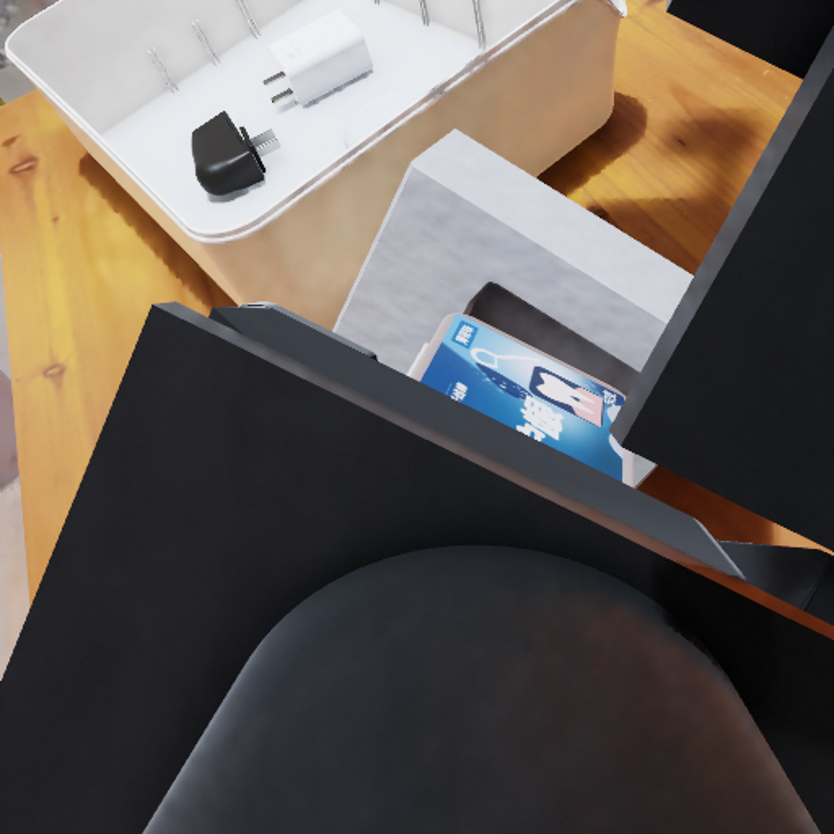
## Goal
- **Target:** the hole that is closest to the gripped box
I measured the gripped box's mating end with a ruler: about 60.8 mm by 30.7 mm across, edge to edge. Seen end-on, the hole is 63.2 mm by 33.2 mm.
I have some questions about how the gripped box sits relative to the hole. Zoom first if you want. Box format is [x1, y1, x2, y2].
[380, 120, 820, 560]
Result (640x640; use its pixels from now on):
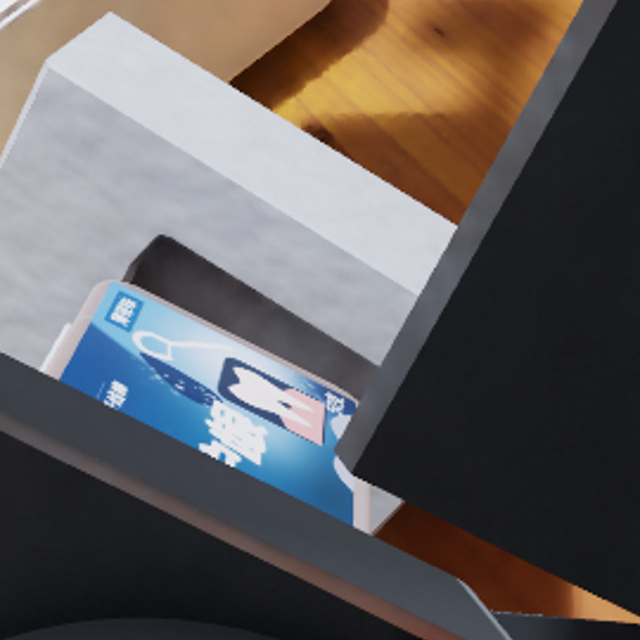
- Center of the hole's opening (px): (242, 366)
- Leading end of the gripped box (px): (203, 392)
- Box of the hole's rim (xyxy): [83, 226, 417, 495]
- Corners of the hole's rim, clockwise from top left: (153, 226), (417, 390), (326, 495), (83, 344)
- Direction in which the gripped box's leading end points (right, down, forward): [0.23, -0.48, 0.85]
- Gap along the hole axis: 15.5 mm
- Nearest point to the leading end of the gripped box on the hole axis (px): (227, 402)
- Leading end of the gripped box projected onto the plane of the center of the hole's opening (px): (219, 357)
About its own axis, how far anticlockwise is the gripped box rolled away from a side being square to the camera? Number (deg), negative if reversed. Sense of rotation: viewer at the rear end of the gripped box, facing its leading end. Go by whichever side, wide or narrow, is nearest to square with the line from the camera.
-14
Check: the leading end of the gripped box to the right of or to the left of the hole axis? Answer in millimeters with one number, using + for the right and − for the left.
-5.2
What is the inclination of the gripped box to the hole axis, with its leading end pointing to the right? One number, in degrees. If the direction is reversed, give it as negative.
-5
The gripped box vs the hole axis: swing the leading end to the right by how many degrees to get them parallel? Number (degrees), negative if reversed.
5
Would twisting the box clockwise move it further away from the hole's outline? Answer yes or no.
No
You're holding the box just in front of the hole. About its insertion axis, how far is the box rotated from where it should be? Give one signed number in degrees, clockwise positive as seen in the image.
-4°
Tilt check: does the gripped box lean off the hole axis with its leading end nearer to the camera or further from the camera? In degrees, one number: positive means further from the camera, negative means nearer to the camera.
5
